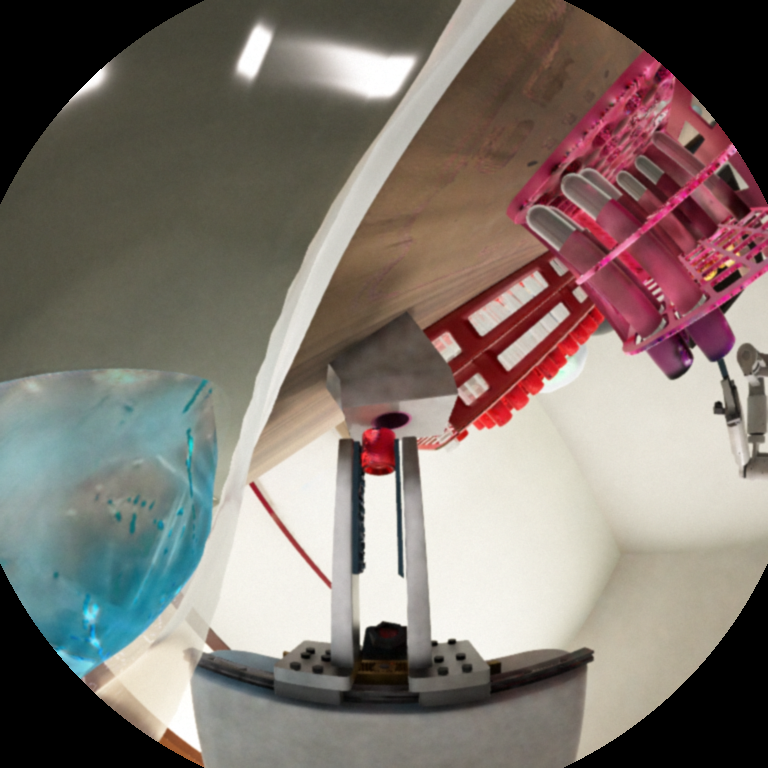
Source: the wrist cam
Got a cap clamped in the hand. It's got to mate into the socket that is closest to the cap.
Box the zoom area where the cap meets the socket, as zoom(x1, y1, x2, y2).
zoom(330, 380, 450, 500)
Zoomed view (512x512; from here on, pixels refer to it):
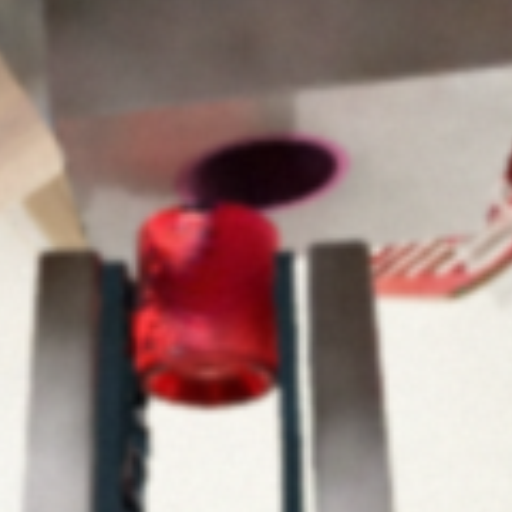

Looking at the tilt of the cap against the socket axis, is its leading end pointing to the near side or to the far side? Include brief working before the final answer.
If it were straight, the cap would be seen about 66° from end-on
It's seen about 61° from end-on
Its back end leans 66 - 61 = 5° to the near side, so its leading end points to the far side
Answer: far side

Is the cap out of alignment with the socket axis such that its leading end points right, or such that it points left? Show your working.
Leading end at (208, 236)
10 mm back along its center line: (208, 325)
If it were straight, that would be at (220, 328)
The difference has a component of 11.1 px left
At about 10.24 px/mm, that's 11.1 / 10.24 = 1.1 mm
Its back end leans asin(1.1 / 10) = 6° that way, so its leading end points right
Answer: right

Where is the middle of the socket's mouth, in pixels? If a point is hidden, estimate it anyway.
(262, 176)

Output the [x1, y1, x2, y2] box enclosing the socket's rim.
[186, 138, 338, 210]

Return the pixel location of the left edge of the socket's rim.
(185, 187)

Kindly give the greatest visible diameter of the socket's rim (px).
154

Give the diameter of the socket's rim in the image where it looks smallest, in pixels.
69

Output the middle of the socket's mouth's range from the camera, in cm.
13.3 cm

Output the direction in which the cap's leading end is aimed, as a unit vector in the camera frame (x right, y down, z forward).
[-0.01, -0.78, 0.63]

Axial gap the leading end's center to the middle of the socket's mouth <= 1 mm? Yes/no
no

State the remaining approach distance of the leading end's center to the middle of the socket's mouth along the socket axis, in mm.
7.4 mm

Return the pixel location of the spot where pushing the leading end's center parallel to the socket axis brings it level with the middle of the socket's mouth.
(200, 172)
